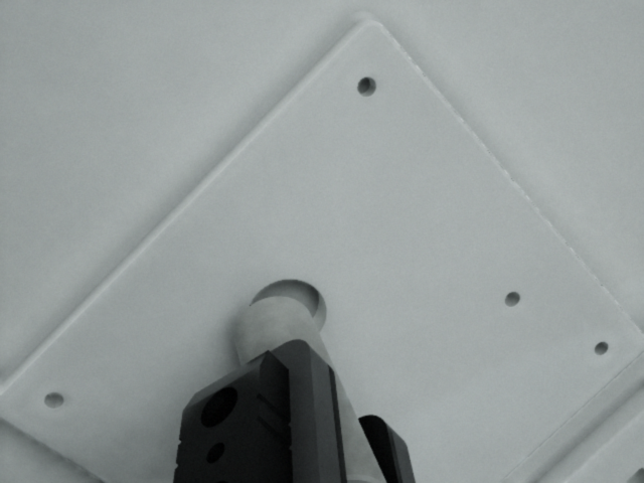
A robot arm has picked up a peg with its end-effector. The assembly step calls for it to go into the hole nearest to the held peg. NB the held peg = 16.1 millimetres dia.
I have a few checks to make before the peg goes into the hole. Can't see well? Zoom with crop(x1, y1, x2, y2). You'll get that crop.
crop(140, 180, 370, 410)
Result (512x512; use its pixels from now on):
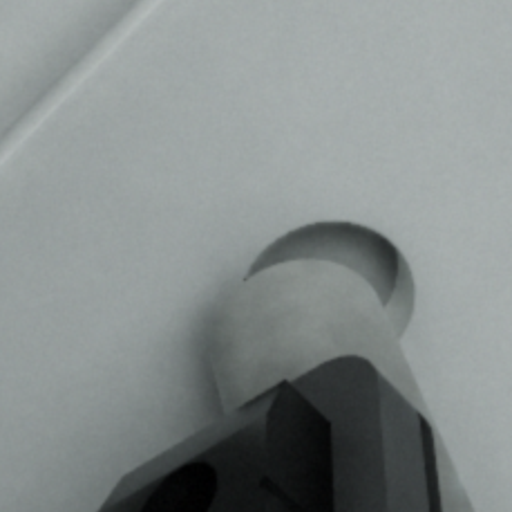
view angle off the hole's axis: 29 degrees
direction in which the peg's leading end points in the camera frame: [-0.25, -0.43, 0.87]
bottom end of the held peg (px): [297, 333]
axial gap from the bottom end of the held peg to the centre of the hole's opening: 8.9 mm
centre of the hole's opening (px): [327, 305]
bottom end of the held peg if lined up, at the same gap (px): [344, 348]
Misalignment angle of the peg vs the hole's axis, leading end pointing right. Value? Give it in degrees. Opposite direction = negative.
0
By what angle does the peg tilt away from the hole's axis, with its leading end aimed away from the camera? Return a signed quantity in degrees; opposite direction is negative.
-6
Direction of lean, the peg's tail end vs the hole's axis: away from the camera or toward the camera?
away
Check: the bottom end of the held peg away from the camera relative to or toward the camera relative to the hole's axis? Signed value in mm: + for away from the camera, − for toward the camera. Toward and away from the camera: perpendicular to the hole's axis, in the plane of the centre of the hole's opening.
-3.2
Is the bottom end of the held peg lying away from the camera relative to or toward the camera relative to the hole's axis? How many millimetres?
toward, 3.2 mm
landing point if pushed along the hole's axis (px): [282, 290]
